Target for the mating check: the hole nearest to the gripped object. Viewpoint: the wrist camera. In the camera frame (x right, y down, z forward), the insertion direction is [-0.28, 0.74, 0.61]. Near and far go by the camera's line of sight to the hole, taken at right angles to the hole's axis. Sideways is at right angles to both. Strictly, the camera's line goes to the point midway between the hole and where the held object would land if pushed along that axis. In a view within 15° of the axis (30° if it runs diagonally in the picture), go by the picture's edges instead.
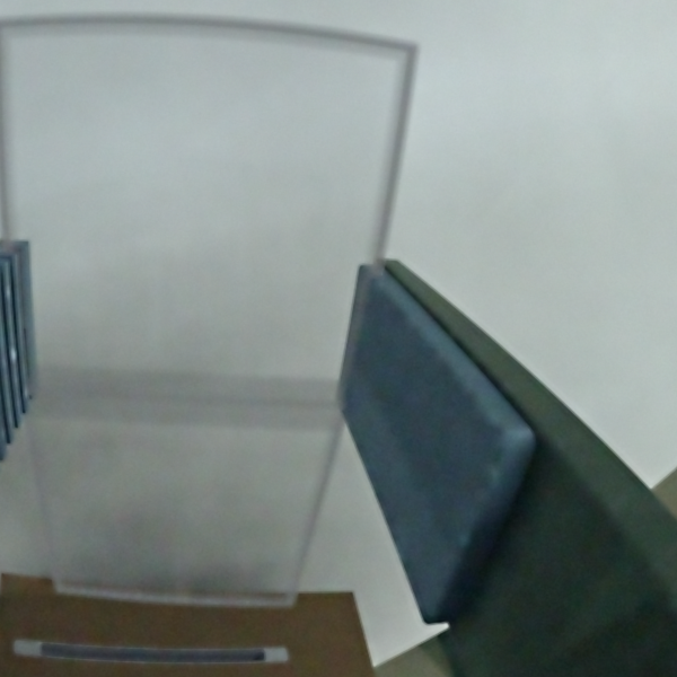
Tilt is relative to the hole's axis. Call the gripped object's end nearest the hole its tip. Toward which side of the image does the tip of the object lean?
Right
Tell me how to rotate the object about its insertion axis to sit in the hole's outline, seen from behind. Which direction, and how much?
Counterclockwise, 7.8 degrees
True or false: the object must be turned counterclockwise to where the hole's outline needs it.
True
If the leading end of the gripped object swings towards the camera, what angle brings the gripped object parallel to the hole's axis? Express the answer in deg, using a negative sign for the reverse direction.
-0.8
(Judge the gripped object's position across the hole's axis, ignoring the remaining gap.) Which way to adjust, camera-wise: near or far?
Near.
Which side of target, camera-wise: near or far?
Far.
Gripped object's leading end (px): [174, 601]
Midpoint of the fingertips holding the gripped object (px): [187, 324]
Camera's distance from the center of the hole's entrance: 13.4 cm
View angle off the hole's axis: 24.1°
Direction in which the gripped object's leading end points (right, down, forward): [-0.06, 0.85, 0.53]
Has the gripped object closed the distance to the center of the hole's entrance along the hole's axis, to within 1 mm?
No
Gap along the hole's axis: 13 mm
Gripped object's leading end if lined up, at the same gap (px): [171, 634]
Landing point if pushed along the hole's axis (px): [160, 625]
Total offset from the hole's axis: 8 mm
